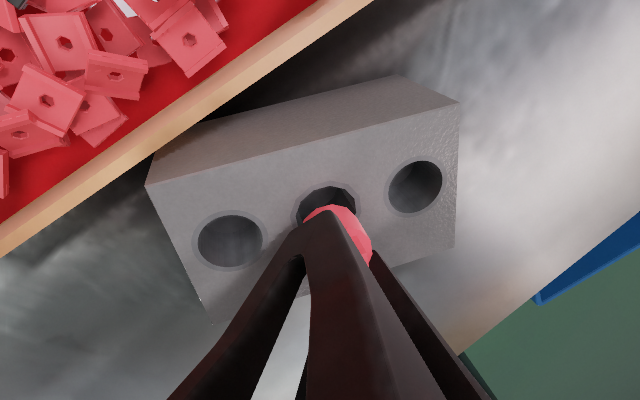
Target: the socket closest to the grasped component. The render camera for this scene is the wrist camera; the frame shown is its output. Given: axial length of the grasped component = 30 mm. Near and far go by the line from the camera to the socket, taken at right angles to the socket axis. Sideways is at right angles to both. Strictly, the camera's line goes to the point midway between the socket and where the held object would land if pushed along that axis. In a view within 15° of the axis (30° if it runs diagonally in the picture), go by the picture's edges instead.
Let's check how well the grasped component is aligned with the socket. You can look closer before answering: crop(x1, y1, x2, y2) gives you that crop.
crop(270, 160, 400, 290)
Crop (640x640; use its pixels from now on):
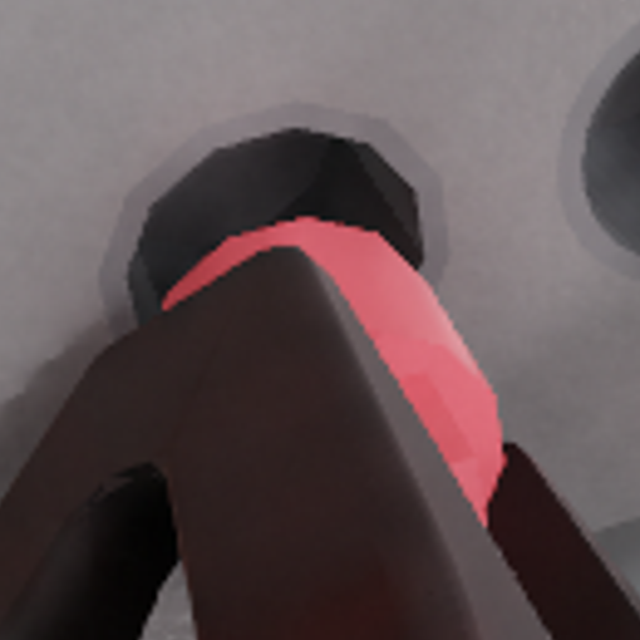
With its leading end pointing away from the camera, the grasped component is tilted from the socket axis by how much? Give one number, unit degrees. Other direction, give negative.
+4.8
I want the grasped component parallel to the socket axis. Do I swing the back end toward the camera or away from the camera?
away
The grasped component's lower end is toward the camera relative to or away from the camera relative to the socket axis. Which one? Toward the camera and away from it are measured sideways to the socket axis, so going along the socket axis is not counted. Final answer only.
away
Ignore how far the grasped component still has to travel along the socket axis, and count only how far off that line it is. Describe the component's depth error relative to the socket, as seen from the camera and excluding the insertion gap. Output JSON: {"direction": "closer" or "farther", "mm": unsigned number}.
{"direction": "farther", "mm": 3.9}
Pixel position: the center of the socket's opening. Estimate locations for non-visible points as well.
(278,266)
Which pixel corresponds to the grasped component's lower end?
(288,344)
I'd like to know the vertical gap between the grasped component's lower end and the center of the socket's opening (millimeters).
2.0
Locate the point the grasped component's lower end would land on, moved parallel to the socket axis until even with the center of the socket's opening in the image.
(279,326)
